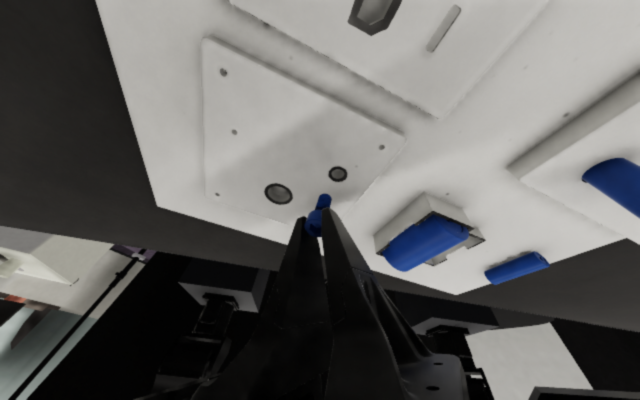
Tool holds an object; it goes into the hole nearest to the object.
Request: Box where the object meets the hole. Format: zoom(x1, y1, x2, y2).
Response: zoom(270, 140, 370, 240)
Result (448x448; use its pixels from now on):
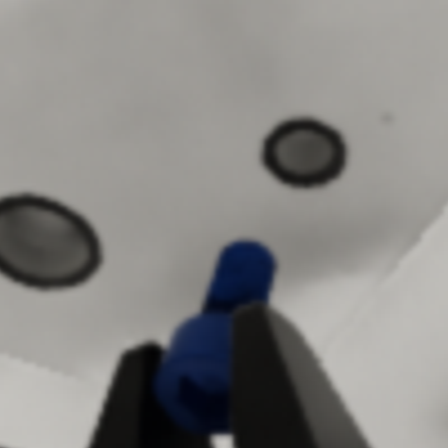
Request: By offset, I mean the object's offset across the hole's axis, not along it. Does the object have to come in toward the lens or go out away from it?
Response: in
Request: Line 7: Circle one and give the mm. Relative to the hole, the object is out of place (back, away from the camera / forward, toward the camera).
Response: Back, away from the camera, 7.4 mm
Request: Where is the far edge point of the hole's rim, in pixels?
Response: [302, 177]
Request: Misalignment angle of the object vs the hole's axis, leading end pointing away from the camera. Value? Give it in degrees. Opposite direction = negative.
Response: +10
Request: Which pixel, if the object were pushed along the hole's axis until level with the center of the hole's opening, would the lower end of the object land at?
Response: [254, 189]
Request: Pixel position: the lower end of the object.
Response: [247, 261]
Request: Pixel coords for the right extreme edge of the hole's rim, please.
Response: [333, 156]
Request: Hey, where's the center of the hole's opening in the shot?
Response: [304, 154]
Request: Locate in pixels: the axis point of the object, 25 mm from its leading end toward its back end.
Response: [214, 375]
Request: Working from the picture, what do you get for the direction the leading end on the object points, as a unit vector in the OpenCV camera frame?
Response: [0.18, -0.55, 0.82]
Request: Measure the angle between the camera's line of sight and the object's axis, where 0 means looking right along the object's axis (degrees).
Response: 34°
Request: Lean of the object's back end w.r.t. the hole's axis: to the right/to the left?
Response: left
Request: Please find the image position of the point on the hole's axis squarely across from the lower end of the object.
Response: [302, 226]
